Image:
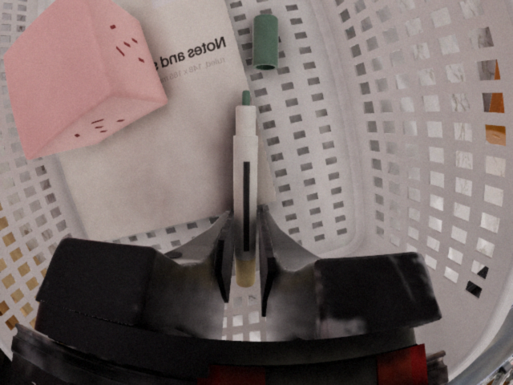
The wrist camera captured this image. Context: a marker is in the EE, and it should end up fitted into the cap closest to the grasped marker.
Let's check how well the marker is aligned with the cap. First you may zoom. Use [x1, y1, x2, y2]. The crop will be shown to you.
[160, 10, 300, 150]
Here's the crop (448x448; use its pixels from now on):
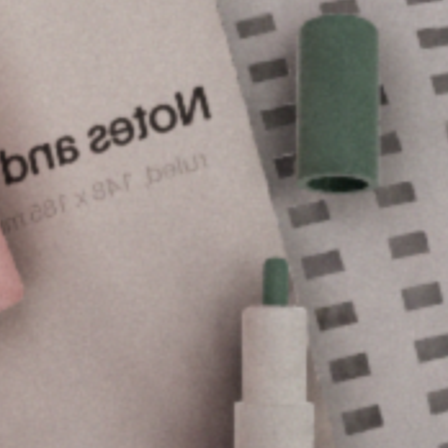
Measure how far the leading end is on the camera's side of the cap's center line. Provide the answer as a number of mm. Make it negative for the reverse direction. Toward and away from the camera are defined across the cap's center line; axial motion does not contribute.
8.7
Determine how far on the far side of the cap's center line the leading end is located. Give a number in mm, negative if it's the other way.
-8.7
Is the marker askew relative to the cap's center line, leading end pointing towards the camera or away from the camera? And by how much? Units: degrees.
Towards, 4 deg
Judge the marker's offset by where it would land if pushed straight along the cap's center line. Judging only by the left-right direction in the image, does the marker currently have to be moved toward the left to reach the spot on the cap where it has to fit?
No
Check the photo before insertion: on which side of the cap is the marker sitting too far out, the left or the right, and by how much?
The left, 9.6 mm
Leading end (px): [275, 256]
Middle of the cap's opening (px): [337, 184]
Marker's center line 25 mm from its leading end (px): [274, 415]
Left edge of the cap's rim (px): [306, 183]
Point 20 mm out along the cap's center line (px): [336, 299]
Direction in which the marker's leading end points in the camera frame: [0.02, -0.95, -0.31]
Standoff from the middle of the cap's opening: 14.2 mm
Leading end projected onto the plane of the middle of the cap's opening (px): [277, 169]
